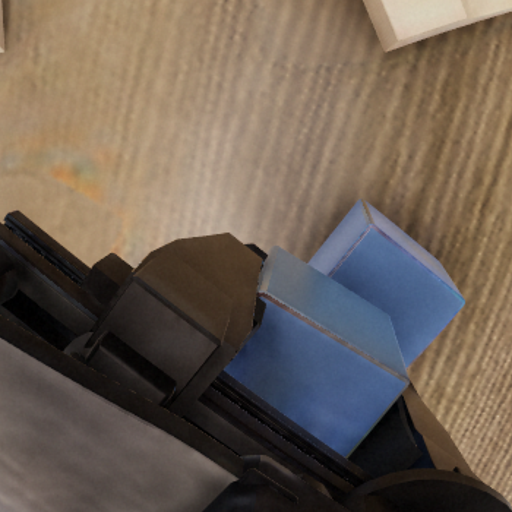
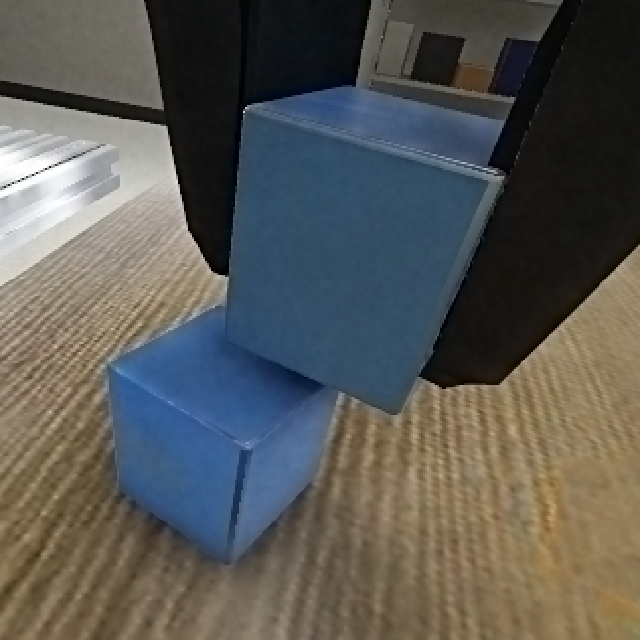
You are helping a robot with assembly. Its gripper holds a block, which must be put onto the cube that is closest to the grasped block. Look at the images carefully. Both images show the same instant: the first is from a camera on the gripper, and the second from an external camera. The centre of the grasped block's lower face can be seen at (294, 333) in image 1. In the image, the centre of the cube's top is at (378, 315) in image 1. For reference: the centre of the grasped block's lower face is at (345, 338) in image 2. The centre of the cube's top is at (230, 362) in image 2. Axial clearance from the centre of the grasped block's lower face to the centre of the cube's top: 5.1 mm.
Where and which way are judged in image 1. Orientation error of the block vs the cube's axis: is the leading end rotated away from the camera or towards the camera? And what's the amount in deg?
Away, 2°
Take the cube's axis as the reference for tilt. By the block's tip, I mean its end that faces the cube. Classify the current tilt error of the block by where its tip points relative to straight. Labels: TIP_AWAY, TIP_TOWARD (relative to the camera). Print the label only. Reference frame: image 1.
TIP_AWAY
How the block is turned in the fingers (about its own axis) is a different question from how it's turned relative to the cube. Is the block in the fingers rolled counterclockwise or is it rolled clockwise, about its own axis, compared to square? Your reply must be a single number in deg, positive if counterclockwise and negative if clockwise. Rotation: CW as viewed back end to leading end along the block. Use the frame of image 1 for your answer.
7
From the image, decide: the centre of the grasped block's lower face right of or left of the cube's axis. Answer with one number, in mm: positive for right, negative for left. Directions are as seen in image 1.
-18.4
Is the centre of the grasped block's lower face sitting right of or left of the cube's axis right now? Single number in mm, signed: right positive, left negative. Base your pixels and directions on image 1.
-18.4
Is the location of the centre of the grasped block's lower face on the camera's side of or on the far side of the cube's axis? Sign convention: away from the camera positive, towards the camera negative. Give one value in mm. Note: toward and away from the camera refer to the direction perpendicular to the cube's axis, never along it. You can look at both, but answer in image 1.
0.5
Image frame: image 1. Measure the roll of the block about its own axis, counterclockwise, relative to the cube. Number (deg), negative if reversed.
5
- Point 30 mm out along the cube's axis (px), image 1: (395, 385)
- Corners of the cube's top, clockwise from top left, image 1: (370, 221), (471, 303), (383, 397), (283, 328)
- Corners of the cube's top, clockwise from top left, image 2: (96, 361), (218, 302), (352, 362), (249, 449)
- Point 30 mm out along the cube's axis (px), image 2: (254, 146)
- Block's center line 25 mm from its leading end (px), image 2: (397, 162)
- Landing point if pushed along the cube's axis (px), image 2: (337, 364)
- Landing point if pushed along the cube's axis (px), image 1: (295, 323)
